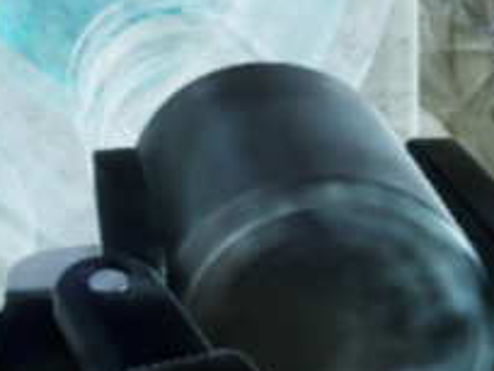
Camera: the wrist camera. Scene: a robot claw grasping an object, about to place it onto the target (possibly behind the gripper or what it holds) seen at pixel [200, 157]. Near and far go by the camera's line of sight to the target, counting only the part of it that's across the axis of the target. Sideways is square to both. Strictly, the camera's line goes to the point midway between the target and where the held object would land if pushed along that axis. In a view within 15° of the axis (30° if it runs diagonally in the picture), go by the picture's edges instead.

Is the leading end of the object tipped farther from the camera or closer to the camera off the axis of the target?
Closer
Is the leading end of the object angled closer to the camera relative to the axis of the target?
Yes
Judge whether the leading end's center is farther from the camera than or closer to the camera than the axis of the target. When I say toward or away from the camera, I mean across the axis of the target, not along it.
Farther
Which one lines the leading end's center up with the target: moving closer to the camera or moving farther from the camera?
Closer
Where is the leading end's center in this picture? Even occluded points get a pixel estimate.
(263, 187)
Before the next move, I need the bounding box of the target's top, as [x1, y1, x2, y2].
[94, 53, 306, 259]
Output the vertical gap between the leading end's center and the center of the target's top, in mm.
6.4
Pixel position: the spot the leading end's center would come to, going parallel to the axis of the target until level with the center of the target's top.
(256, 173)
